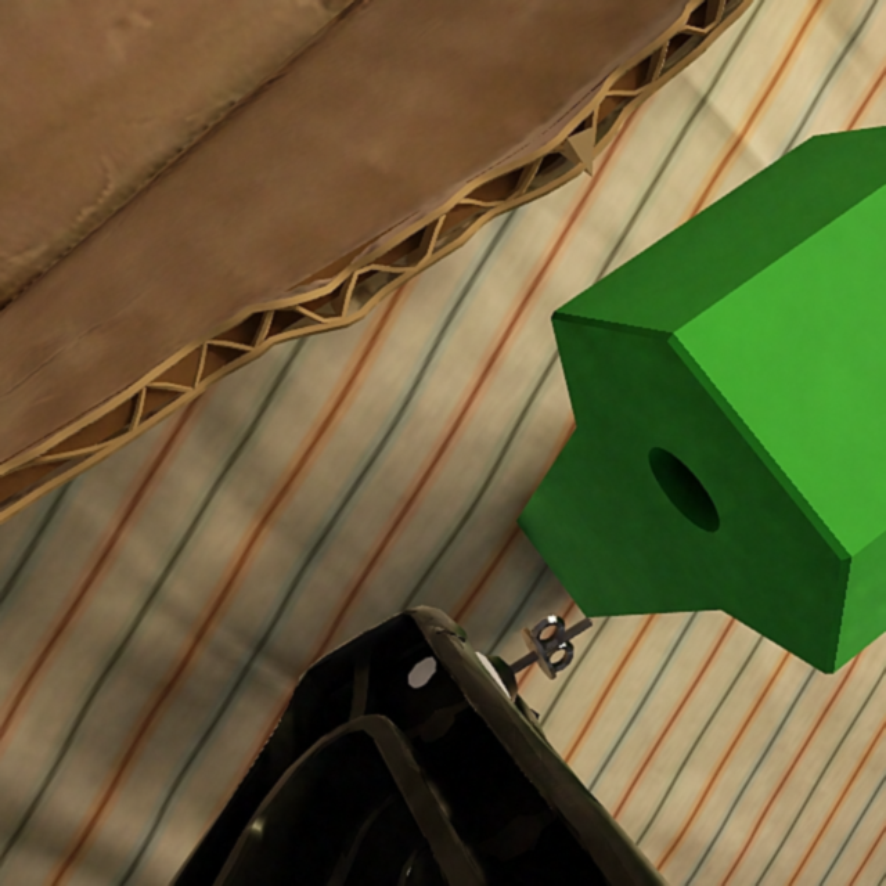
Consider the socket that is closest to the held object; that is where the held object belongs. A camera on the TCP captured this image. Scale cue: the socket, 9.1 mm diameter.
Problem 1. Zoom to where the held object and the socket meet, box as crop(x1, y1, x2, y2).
crop(400, 390, 800, 790)
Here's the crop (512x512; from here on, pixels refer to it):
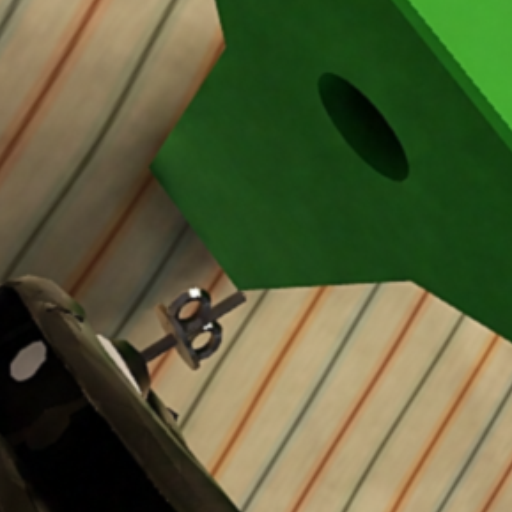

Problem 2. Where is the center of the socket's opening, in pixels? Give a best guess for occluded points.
(361,127)

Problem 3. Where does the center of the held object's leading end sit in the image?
(245,293)

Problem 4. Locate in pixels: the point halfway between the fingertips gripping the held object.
(17,385)

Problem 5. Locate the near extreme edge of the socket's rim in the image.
(379,111)

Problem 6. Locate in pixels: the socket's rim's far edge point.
(345,141)

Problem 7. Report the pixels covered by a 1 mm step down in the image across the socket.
15.0

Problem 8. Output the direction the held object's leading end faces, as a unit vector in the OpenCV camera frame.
[0.86, -0.49, 0.17]

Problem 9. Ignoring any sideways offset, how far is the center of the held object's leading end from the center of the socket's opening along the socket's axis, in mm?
13.5 mm

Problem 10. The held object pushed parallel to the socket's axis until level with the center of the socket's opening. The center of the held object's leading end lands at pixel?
(402,175)

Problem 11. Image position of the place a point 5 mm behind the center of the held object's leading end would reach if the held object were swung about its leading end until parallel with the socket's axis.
(184,339)

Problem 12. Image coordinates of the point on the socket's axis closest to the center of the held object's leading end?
(205,242)

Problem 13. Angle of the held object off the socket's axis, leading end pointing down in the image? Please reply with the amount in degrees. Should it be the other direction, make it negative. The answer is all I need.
5

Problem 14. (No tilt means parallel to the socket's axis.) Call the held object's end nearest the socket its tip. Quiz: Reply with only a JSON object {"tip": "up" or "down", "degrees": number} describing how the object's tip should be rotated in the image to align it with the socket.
{"tip": "up", "degrees": 5}

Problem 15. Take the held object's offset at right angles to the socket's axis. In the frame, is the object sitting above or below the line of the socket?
Below

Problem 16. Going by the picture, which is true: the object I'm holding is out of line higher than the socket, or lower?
lower
